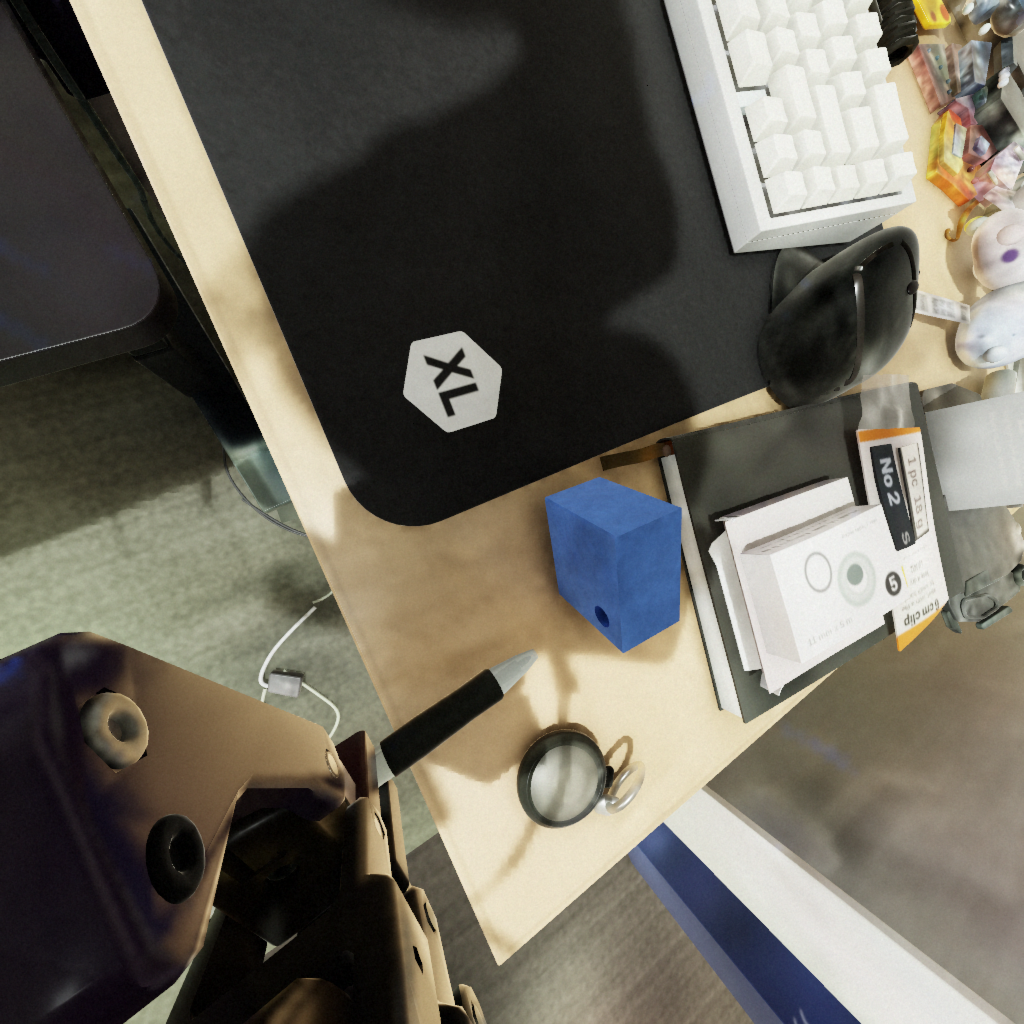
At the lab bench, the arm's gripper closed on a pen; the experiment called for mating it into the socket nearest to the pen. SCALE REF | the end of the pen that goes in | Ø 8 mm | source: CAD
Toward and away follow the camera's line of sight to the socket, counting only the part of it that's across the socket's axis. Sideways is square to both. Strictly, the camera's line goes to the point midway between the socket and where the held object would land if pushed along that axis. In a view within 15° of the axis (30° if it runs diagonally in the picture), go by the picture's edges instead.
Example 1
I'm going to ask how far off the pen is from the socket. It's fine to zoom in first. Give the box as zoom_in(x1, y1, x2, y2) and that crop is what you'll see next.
zoom_in(420, 480, 670, 730)
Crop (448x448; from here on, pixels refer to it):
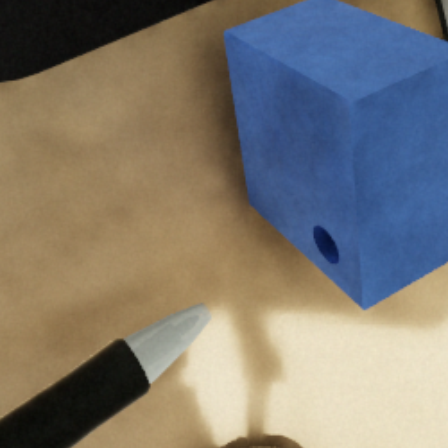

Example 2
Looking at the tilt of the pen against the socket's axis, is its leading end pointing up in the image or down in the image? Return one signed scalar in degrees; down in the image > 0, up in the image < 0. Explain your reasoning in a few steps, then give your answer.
Leading end at [206, 310]
30 mm back along its center line: [75, 405]
If it were straight, that would be at [65, 385]
The difference has a component of 22.7 px down in the image
At about 5.89 px/mm, that's 22.7 / 5.89 = 3.9 mm
Its back end leans asin(3.9 / 30) = 7° that way, so its leading end points up in the image
Answer: -7

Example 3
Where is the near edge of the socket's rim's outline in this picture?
[333, 240]

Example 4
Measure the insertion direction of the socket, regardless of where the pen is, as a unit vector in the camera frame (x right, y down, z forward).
[0.88, -0.33, 0.33]

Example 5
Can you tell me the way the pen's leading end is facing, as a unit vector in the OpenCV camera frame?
[0.82, -0.43, 0.39]

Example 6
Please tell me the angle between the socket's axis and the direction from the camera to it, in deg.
65

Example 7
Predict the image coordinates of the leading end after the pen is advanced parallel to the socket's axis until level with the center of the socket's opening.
[324, 248]
